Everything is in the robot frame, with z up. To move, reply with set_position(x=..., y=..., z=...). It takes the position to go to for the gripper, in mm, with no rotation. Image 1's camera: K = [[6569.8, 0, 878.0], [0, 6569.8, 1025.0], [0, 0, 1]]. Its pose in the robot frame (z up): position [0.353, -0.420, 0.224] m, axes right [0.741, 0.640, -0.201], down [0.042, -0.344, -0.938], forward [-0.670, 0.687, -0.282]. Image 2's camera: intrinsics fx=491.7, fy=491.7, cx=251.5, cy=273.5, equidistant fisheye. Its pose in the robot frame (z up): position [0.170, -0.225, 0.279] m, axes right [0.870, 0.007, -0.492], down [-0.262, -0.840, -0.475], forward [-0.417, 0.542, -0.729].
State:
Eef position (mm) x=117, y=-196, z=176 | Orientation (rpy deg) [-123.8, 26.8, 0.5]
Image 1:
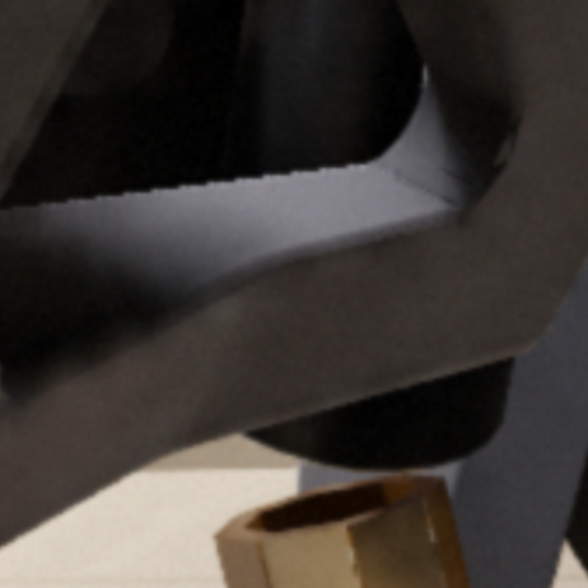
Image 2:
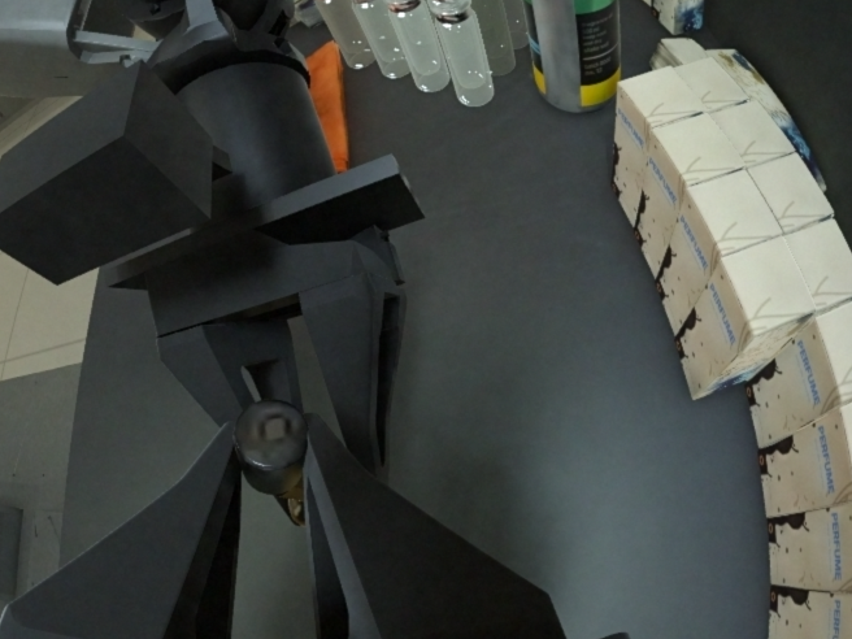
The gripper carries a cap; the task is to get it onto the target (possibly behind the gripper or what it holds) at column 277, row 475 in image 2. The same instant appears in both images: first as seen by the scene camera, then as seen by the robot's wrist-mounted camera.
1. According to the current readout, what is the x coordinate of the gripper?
117 mm

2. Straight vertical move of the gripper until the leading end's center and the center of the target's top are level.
set_position(x=117, y=-196, z=171)
